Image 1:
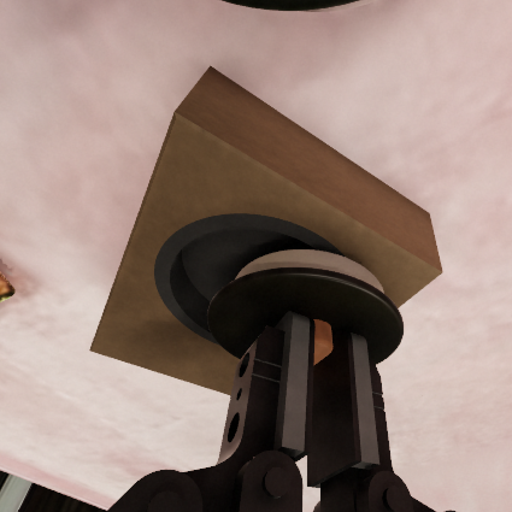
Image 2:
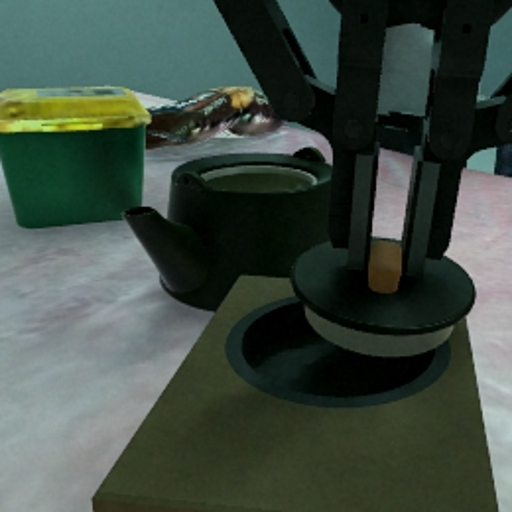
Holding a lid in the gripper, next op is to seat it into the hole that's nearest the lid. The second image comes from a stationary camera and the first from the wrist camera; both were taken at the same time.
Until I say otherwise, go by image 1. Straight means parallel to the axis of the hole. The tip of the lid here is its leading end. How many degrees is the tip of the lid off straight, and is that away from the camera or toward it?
6°, toward the camera

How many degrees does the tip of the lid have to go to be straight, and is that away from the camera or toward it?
6°, away from the camera

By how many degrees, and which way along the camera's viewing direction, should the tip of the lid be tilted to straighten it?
6° away from the camera

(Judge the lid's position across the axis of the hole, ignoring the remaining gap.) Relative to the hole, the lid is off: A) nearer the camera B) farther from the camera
A

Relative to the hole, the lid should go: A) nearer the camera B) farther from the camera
B

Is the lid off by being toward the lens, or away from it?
Toward the lens, 7.7 mm.

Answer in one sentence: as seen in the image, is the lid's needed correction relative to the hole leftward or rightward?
Its needed correction is leftward.

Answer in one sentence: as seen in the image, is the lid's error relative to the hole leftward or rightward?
Its error is rightward.
